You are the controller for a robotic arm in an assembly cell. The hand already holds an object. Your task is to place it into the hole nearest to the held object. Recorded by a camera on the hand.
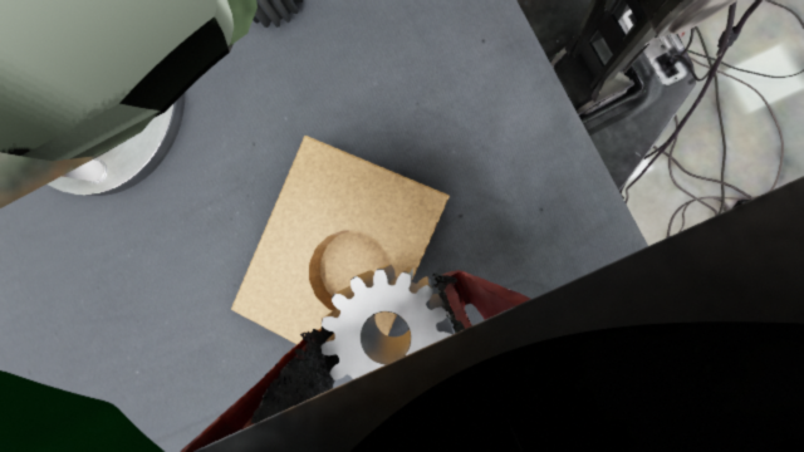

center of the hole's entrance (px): (349, 272)
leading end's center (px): (394, 317)
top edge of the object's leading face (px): (394, 264)
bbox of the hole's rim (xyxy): [309, 230, 391, 314]
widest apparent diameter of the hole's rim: 85 px
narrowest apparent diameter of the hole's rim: 82 px
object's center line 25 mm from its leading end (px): (385, 337)
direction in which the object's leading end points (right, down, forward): [0.07, 0.09, 0.99]
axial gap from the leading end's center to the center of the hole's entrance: 32 mm
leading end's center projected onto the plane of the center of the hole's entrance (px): (403, 297)
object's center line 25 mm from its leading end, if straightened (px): (382, 342)
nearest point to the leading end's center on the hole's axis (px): (324, 284)
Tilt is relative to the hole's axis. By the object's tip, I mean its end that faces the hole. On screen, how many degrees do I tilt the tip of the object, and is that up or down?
4°, up
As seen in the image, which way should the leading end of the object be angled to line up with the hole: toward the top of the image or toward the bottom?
top
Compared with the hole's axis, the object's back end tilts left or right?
right
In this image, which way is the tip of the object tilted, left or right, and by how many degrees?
Left, 2 degrees
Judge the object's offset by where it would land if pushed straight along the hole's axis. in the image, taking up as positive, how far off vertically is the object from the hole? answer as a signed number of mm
-13 mm
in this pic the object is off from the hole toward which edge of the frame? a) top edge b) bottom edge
b
